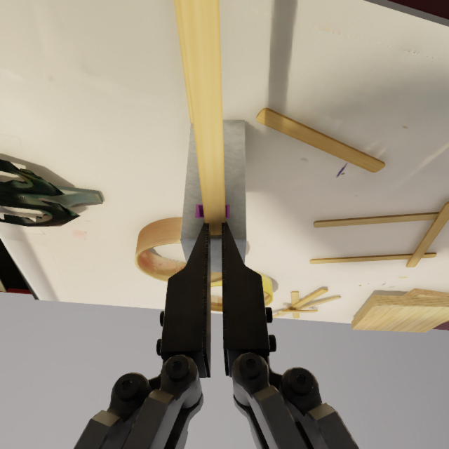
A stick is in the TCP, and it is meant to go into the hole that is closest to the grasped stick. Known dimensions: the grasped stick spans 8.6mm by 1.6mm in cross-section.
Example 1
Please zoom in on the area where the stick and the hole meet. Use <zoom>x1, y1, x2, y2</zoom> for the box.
<zoom>150, 170, 270, 290</zoom>
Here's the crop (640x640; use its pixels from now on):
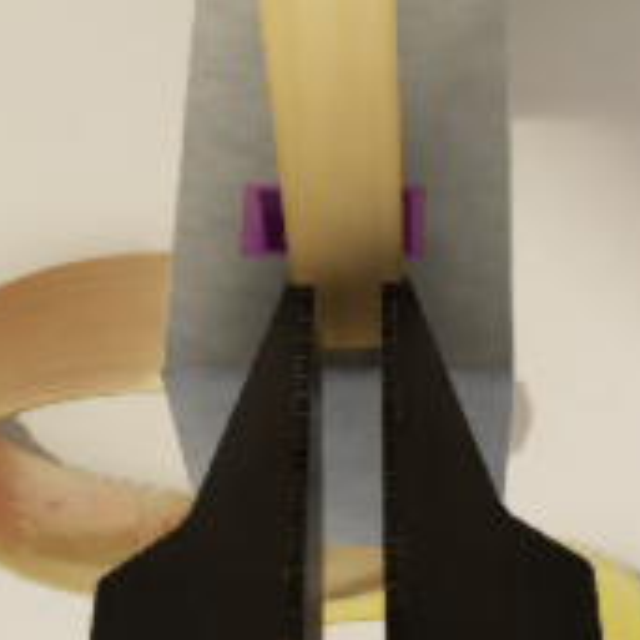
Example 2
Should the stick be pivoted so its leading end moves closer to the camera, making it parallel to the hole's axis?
No
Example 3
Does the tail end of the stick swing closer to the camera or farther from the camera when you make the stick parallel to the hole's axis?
Closer
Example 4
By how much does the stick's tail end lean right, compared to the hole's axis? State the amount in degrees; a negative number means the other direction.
0
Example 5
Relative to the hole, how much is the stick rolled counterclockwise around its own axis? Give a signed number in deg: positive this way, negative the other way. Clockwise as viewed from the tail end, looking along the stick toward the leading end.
2
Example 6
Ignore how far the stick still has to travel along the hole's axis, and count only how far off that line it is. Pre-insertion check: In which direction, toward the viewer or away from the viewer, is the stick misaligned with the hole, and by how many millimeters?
Toward the viewer, 13.3 mm
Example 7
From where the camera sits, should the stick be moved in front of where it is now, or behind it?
behind
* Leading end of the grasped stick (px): [352, 339]
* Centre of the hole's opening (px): [333, 221]
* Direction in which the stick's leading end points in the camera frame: [0.02, 0.57, 0.82]
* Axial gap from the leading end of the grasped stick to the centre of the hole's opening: 2.9 mm
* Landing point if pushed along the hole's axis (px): [353, 356]
